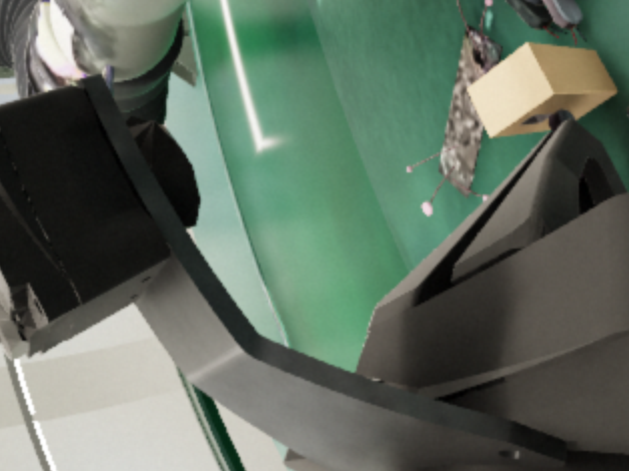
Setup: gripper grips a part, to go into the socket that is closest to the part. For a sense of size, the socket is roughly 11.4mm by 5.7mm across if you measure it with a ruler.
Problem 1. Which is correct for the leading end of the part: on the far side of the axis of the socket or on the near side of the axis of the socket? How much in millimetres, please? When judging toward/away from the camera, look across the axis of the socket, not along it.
Can't tell exactly from this view: somewhere between 7.0 mm to the near side and 4.0 mm to the far side. A closer look or another angle would help.
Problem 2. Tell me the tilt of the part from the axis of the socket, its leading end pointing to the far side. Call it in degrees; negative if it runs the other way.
+4
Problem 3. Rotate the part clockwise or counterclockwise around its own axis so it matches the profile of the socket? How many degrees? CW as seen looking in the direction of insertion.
Counterclockwise, 7°
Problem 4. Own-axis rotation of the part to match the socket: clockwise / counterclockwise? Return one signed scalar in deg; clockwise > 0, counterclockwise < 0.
-7
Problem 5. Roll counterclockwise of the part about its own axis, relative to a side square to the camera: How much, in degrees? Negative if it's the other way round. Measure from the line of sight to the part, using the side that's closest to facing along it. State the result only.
+21
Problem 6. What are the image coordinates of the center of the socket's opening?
(536, 119)
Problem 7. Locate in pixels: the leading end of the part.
(557, 112)
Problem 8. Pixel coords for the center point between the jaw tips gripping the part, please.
(574, 139)
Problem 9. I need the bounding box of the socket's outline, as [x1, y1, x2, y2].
[519, 113, 553, 125]
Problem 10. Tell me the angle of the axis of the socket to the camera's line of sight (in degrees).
77°
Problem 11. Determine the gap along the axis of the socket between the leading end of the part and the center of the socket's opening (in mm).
1.1 mm
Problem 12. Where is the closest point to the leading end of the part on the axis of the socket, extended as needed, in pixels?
(538, 122)
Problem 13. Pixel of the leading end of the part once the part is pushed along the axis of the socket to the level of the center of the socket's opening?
(555, 108)
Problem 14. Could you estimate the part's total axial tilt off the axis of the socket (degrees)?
4°
